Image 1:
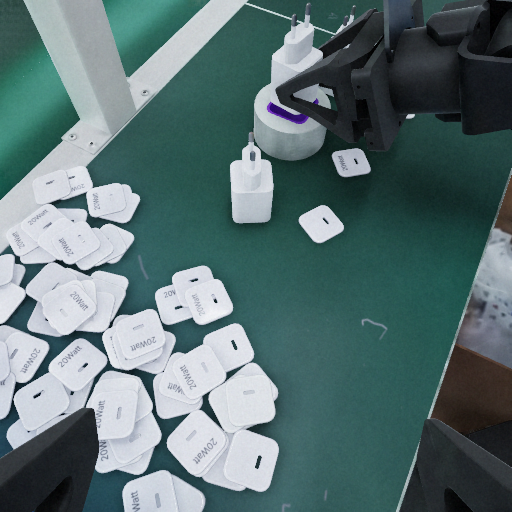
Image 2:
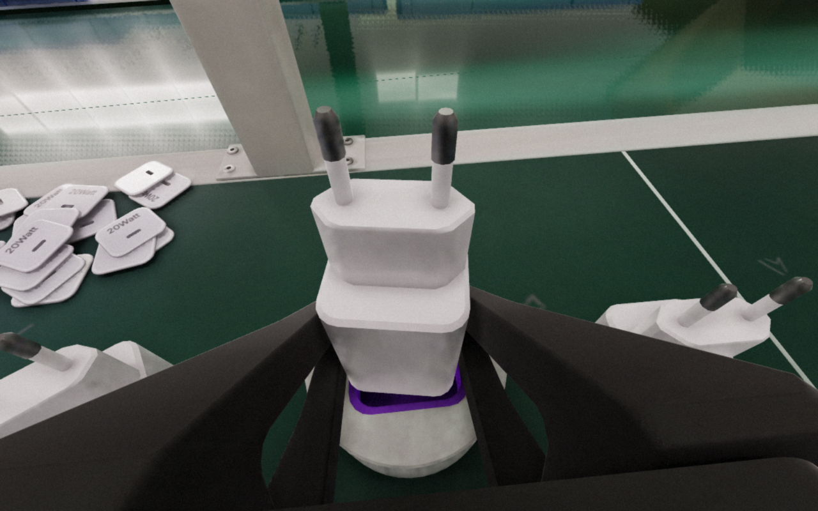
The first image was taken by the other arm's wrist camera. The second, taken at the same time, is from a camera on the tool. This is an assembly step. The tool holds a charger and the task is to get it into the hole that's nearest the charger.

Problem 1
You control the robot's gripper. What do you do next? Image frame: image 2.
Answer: Twist the charger 9.8° counterclockwise, as seen from its top. Then guide it straight in.

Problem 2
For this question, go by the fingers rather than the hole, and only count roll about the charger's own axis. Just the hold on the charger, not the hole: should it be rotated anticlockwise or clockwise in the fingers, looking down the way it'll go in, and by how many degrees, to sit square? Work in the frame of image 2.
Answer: Anticlockwise, 9.1°
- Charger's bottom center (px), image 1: (293, 99)
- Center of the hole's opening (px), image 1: (292, 104)
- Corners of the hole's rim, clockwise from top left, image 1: (284, 86), (318, 99), (301, 123), (266, 109)
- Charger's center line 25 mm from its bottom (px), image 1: (295, 74)
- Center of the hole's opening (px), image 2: (405, 350)
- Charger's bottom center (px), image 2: (403, 343)
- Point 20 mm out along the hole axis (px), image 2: (402, 325)
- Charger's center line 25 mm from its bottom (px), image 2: (400, 304)
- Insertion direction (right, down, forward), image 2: [0.03, 0.61, 0.79]
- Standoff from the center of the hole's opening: 6.8 mm
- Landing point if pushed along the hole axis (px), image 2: (404, 351)
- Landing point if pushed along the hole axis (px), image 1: (292, 105)

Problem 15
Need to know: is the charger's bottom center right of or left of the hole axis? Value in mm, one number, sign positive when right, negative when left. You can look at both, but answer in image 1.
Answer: +0.1
